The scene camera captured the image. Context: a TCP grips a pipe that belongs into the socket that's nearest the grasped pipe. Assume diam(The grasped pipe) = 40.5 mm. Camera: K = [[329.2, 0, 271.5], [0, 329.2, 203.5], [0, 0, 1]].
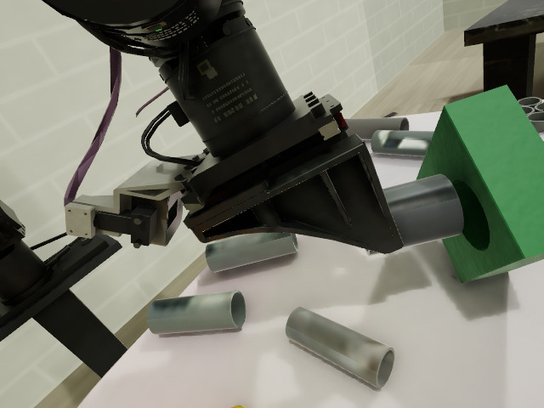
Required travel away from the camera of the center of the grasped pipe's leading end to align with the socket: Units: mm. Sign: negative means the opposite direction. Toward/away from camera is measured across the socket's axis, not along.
-2.1
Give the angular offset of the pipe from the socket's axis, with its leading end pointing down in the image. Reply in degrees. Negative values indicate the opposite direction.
2
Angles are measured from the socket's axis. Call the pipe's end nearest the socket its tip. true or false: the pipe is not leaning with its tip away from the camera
false
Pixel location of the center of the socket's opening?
[468, 215]
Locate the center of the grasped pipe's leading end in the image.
[447, 204]
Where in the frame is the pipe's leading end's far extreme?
[437, 208]
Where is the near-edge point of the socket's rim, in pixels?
[484, 211]
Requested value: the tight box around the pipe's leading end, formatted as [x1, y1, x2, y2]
[433, 174, 463, 234]
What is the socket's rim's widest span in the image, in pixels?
76
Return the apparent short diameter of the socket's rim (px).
29
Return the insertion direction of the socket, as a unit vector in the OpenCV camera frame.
[0.94, -0.29, -0.15]
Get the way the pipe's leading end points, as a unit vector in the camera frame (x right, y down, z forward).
[0.96, -0.25, -0.13]
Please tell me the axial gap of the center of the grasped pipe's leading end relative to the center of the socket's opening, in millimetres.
8.6
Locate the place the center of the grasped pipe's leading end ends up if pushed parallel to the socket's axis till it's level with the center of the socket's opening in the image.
[461, 200]
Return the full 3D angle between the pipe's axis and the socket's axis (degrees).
3
